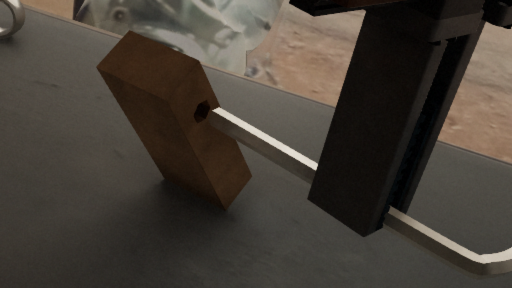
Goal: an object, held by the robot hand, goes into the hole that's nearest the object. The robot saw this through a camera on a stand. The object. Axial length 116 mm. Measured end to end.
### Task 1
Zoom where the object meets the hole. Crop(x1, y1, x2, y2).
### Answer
crop(180, 100, 300, 220)
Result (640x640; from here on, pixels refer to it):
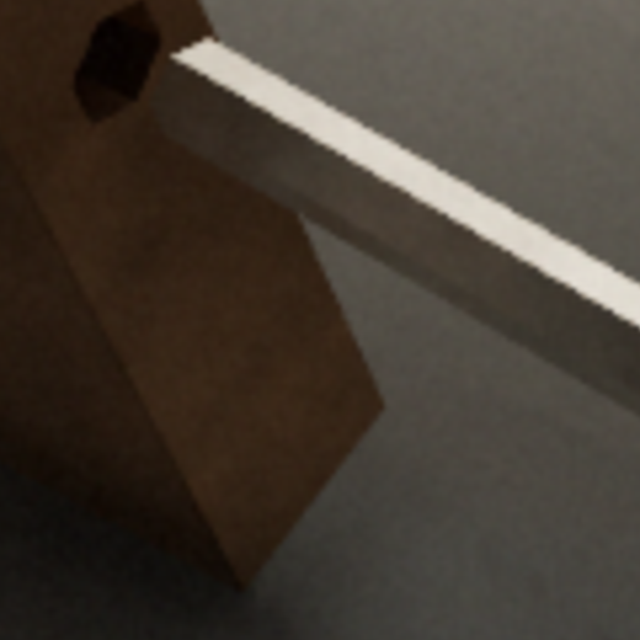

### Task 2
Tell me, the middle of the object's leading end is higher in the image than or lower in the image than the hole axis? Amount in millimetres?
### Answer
higher, 0.5 mm

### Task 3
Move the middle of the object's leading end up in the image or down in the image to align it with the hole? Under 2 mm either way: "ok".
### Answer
ok

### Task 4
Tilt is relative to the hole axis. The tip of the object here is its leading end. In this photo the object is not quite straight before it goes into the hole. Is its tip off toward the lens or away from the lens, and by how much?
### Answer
Away from the lens, 2°

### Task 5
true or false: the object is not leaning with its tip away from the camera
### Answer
false

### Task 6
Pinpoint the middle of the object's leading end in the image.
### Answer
(186, 86)

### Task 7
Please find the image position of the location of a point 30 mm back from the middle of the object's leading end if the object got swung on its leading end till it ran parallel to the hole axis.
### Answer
(541, 254)

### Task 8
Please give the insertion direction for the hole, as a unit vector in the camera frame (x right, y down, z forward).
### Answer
[-0.78, -0.37, 0.50]

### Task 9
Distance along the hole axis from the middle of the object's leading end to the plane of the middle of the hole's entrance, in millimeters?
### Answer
5.7 mm

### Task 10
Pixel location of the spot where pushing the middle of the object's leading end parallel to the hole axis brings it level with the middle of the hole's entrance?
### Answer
(122, 56)

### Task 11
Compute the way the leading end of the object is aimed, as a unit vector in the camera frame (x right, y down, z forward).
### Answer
[-0.73, -0.43, 0.52]

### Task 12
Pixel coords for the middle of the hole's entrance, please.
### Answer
(117, 62)

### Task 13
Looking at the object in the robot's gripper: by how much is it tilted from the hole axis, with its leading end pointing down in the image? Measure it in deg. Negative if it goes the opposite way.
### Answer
-4

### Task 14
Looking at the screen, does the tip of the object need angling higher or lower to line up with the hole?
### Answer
Lower
